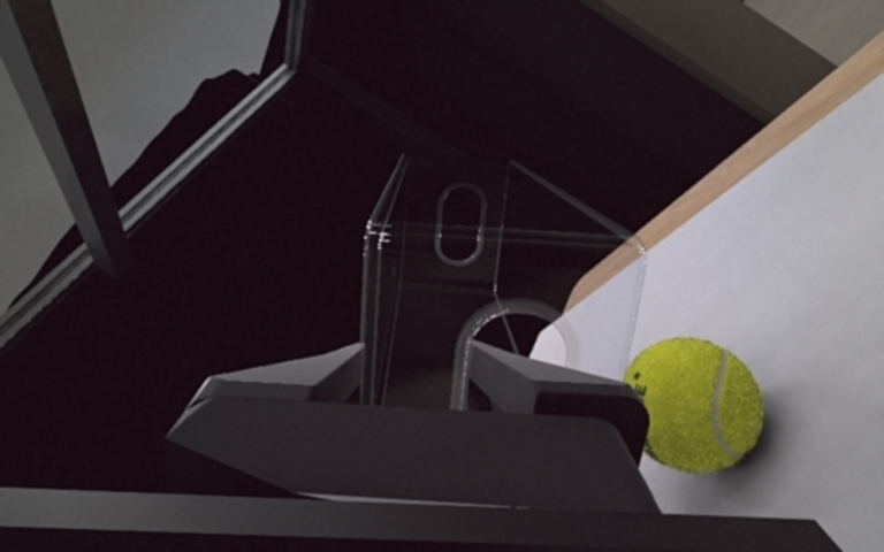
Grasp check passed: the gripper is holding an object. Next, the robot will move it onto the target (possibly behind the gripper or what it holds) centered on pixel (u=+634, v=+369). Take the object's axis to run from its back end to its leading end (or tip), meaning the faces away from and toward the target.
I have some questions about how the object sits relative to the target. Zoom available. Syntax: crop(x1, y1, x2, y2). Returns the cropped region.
crop(210, 32, 730, 552)
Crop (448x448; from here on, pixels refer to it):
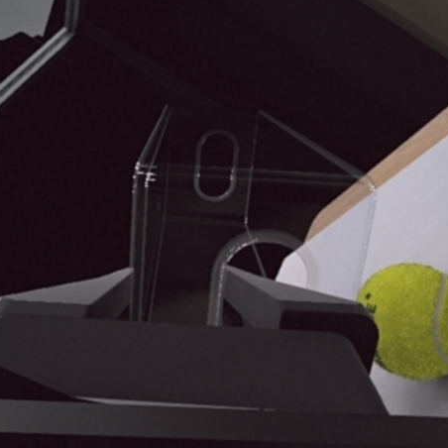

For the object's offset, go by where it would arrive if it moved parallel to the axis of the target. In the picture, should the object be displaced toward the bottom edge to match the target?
Yes

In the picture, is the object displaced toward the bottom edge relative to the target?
No

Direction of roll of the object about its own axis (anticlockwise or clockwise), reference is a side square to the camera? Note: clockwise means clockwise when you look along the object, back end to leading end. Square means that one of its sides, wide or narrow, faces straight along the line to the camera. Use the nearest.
clockwise
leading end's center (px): (280, 213)
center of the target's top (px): (366, 290)
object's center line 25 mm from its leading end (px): (237, 210)
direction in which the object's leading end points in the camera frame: [1.00, 0.07, 0.05]
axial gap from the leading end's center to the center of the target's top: 67.0 mm
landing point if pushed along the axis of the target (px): (377, 274)
